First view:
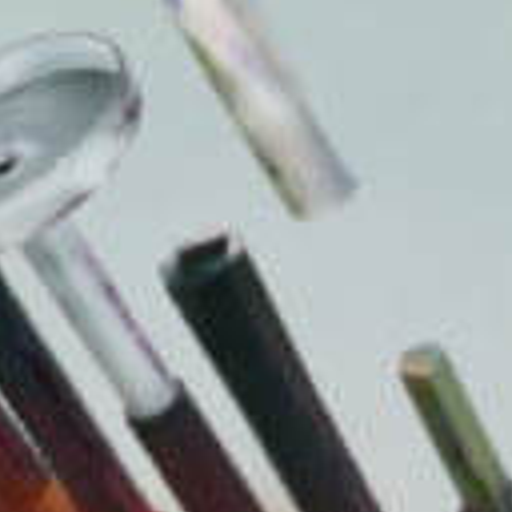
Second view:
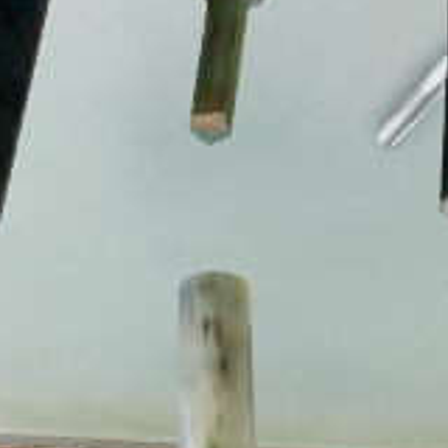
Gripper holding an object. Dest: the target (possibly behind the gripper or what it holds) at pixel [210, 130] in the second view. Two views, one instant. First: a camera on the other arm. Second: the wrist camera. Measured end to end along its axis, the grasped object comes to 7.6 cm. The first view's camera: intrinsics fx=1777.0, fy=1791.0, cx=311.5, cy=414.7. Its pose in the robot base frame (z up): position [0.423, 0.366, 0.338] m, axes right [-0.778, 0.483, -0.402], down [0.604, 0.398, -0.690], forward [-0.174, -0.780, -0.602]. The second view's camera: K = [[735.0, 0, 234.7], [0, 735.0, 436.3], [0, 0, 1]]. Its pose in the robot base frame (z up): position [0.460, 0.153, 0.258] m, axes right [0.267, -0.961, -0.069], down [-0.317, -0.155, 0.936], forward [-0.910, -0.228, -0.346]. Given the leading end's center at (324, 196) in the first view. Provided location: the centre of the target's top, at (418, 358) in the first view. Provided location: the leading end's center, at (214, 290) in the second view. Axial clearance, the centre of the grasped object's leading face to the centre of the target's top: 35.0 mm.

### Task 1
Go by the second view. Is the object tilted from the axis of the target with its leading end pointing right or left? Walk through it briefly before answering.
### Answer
Leading end at (214, 290)
20 mm back along its center line: (215, 396)
If it were straight, that would be at (204, 396)
The difference has a component of 11.0 px right
At about 6.07 px/mm, that's 11.0 / 6.07 = 1.8 mm
Its rear end leans asin(1.8 / 20) = 5° that way, so its leading end points left
Answer: left
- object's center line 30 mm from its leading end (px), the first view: (232, 42)
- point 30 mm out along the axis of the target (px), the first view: (350, 224)
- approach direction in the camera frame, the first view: [0.40, 0.69, 0.60]
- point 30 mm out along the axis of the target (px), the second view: (196, 264)
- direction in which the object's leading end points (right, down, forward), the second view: [-0.02, -0.94, 0.35]
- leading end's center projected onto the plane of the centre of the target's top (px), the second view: (228, 132)
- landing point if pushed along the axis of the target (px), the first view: (405, 352)
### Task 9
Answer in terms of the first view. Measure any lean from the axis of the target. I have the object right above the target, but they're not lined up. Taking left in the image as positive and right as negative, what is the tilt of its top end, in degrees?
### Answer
3°
